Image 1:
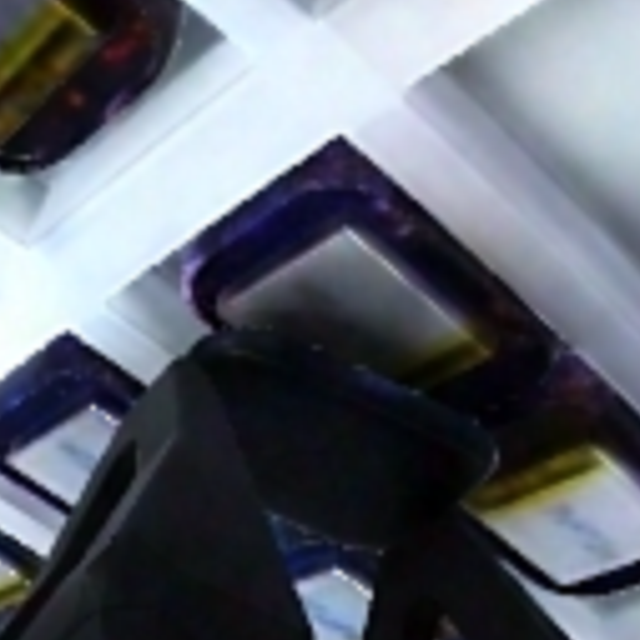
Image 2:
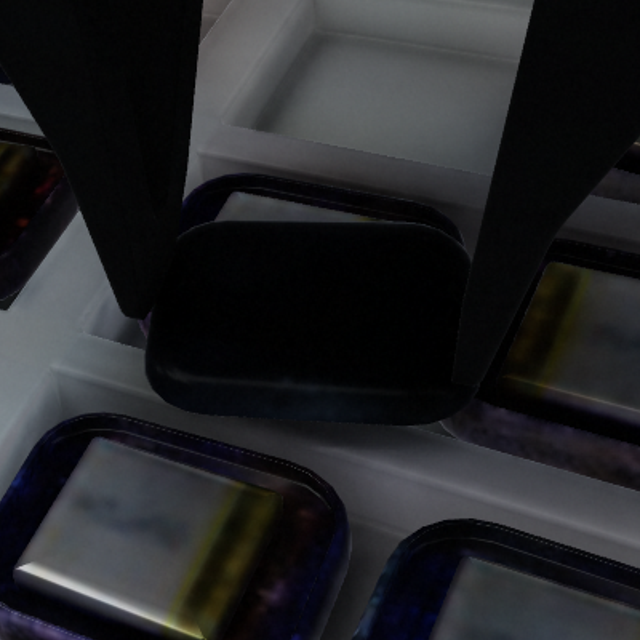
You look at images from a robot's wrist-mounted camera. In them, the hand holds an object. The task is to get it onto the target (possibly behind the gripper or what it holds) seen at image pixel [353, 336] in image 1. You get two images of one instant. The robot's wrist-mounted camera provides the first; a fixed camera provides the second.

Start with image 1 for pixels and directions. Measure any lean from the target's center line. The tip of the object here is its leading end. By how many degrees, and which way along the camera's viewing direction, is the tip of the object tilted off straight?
2° toward the camera

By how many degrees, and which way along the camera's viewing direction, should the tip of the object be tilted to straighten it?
2° away from the camera

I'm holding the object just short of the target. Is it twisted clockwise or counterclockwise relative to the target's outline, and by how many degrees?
Counterclockwise, 18 degrees.

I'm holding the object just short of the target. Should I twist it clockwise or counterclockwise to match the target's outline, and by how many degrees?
Clockwise, 18 degrees.

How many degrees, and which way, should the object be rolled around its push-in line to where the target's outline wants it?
18° clockwise.

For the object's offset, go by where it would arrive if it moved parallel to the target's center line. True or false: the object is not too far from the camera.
False

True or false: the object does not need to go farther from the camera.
True

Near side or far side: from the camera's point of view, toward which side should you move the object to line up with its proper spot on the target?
Near side

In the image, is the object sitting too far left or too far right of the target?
Left

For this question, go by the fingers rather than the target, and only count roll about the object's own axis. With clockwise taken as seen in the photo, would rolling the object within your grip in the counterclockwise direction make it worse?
Yes
